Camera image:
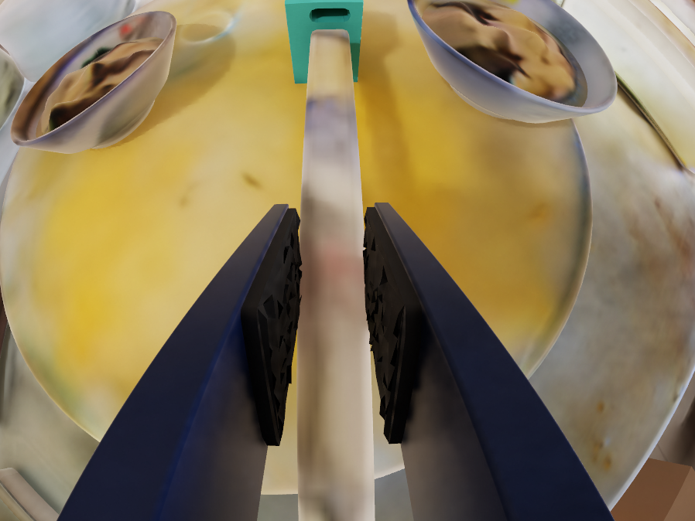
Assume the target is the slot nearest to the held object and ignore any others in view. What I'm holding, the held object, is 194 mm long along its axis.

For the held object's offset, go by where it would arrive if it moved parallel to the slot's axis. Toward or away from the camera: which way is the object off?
Away from the camera

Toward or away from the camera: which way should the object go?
Toward the camera

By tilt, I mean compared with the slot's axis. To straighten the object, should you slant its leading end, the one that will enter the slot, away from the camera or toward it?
toward
